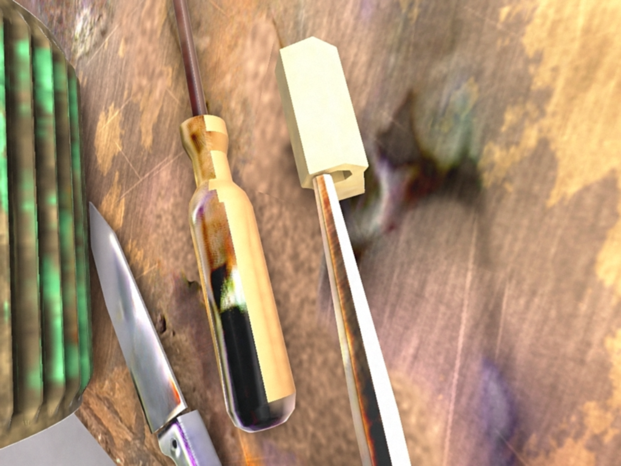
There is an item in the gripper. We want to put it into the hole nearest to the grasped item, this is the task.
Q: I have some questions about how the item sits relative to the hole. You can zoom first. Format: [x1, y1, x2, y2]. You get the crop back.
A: [260, 170, 380, 290]
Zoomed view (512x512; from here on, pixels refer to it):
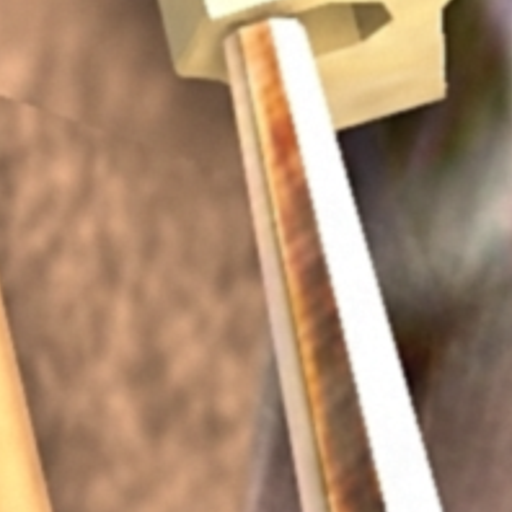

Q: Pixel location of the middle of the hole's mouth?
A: (317, 32)

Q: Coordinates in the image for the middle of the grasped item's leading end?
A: (263, 33)

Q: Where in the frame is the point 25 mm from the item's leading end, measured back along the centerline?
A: (339, 371)

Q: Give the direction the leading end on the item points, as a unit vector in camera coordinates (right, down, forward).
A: [-0.21, -0.96, 0.19]

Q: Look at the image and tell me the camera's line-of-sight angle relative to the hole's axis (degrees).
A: 71.4°

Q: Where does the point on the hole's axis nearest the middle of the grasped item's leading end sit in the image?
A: (320, 45)

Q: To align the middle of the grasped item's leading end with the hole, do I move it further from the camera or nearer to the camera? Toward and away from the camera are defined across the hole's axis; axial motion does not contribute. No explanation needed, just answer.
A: further
